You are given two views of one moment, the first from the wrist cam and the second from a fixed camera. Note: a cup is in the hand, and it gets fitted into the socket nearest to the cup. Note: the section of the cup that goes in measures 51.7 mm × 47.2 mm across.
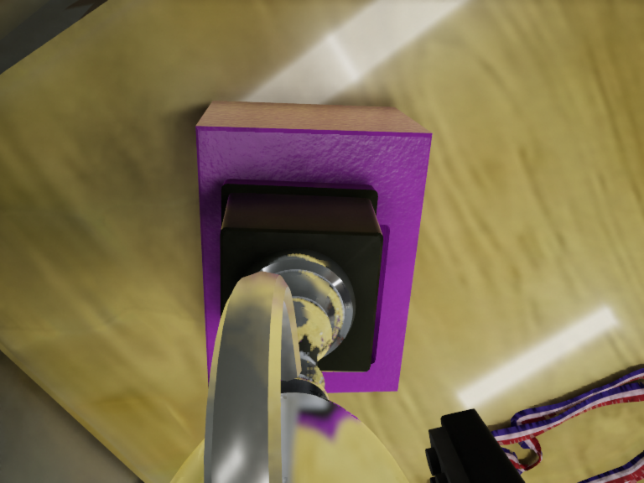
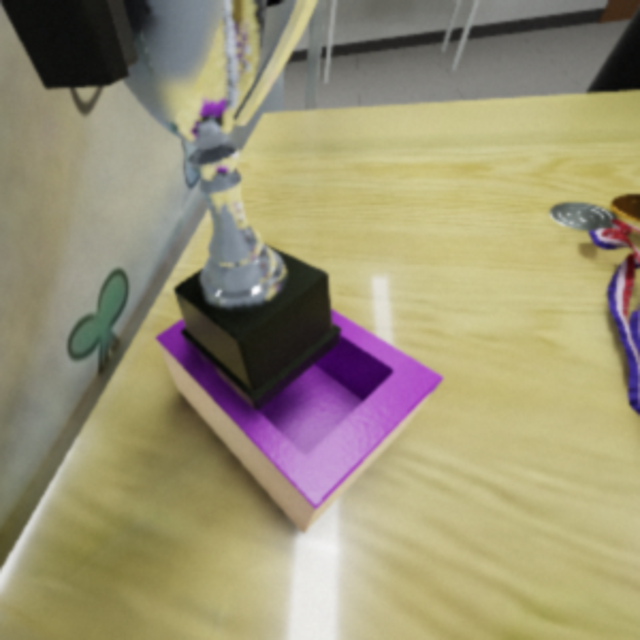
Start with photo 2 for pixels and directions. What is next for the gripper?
Swing the cup's rear end 5° right and 2° towards the camera, pivoting on its leading end. Move the cup 16.9 mm right and 8.8 mm towards the camera. Then push it straight in.
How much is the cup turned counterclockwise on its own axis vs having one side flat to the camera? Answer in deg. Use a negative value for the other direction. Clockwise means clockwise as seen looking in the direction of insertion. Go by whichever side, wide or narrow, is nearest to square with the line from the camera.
34
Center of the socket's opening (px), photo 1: (309, 299)
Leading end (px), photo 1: (296, 259)
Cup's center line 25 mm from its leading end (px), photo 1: (298, 289)
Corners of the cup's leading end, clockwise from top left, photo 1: (224, 178), (374, 184), (361, 330), (224, 328)
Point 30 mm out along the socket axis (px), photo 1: (316, 349)
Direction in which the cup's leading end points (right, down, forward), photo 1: [-0.07, -0.31, 0.95]
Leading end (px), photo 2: (257, 341)
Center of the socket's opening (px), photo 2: (295, 365)
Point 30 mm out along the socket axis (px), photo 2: (300, 319)
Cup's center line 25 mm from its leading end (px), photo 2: (249, 300)
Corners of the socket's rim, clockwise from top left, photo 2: (207, 361), (289, 301), (395, 370), (305, 456)
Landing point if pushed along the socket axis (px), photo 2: (257, 348)
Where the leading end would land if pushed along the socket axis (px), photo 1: (295, 252)
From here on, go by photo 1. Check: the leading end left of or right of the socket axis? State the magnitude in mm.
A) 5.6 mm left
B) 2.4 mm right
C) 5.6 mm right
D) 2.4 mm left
D
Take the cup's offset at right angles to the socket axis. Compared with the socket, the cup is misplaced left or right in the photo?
Left
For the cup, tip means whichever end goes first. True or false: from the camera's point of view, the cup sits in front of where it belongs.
True
